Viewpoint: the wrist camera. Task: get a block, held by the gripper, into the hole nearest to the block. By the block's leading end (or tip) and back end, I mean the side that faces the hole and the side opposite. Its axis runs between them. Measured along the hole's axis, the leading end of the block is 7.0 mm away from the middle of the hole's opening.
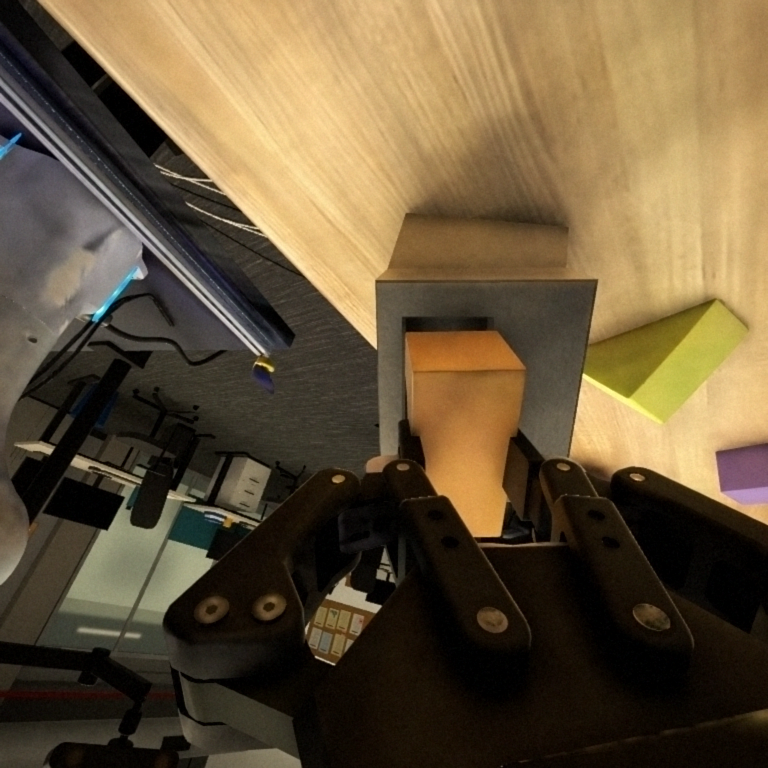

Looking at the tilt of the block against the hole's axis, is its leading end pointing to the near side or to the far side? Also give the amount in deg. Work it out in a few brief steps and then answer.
If it were straight, the block would be seen about 25° from end-on
It's seen about 32° from end-on
Its back end leans 32 - 25 = 7° to the far side, so its leading end points to the near side
Answer: near side, 7 degrees
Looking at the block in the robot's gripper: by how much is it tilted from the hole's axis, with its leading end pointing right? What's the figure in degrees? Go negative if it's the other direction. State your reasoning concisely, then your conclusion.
Leading end at [445, 410]
30 mm back along its center line: [457, 450]
If it were straight, that would be at [446, 443]
The difference has a component of 10.3 px right
At about 2.65 px/mm, that's 10.3 / 2.65 = 3.9 mm
Its back end leans asin(3.9 / 30) = 7° that way, so its leading end points left
Answer: -7
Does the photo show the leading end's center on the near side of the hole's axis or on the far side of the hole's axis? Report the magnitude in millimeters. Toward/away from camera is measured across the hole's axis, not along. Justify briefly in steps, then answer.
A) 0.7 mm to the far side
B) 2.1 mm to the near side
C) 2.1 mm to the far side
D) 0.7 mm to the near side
Leading end at [445, 410], hole at [444, 399]
Gap along the axis ≈ 7.0 mm
Pushed straight in, it lands at [445, 403]
Its miss has a component of 4.2 px to the far side
Scale that way ≈ 1.98 px/mm
Offset = 4.2 / 1.98 = 2.1 mm
Answer: C
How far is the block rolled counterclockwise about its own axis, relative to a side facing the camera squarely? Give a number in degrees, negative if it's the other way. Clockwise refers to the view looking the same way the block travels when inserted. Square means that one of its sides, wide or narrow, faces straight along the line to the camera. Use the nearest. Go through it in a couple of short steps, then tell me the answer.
Across its leading end, its midline runs from [403, 411] to [487, 409]
Square to the camera, that would run from [405, 421] to [486, 398]
So it's rolled about 17° clockwise
Answer: -17
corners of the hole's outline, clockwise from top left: [401, 316], [494, 316], [482, 473], [401, 469]
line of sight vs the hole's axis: 23 degrees
